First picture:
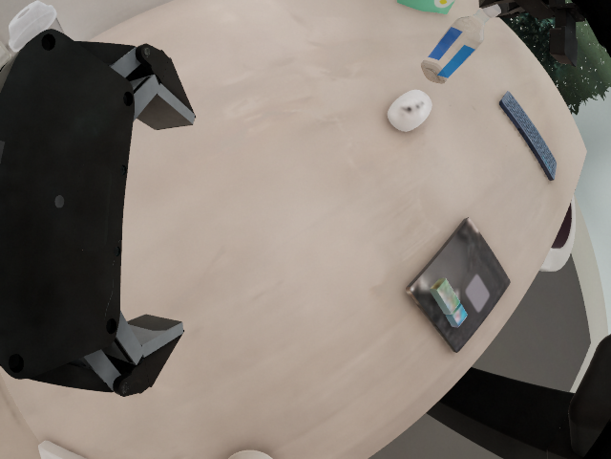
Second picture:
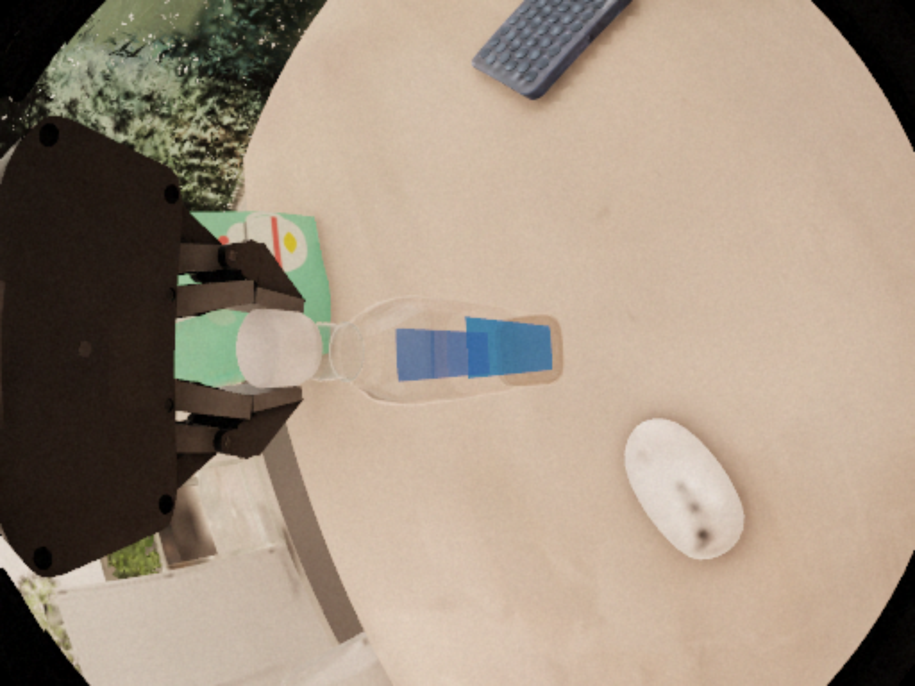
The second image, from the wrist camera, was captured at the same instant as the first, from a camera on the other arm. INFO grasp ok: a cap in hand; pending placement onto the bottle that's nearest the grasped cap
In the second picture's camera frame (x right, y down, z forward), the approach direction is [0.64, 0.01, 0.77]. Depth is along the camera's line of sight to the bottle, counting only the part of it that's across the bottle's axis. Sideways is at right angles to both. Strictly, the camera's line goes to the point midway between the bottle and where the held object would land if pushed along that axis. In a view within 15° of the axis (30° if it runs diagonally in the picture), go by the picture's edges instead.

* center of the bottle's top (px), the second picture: (316, 351)
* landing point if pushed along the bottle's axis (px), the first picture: (484, 14)
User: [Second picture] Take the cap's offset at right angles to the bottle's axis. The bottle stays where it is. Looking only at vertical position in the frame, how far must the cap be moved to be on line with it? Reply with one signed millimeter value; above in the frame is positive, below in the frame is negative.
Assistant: -1.6 mm
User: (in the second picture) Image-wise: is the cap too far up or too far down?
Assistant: Too far up
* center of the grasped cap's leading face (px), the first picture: (487, 11)
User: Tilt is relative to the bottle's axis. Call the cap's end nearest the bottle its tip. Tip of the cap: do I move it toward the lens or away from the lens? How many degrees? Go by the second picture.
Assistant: Toward the lens, 15°
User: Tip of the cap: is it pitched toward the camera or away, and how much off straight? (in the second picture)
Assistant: Away, 15°
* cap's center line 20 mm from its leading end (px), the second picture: (264, 348)
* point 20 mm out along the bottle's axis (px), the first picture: (489, 7)
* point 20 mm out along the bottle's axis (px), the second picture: (276, 351)
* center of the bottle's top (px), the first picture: (483, 14)
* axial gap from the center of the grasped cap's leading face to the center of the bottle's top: 8.8 mm
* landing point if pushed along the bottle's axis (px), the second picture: (316, 348)
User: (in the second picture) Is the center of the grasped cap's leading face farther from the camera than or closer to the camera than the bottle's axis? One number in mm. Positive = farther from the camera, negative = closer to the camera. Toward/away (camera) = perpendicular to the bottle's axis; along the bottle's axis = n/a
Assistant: -0.2
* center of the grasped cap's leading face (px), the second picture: (299, 348)
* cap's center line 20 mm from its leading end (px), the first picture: (494, 6)
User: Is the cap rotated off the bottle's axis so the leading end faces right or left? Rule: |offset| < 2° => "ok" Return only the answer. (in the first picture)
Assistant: left
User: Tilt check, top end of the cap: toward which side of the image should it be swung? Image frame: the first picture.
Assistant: Left
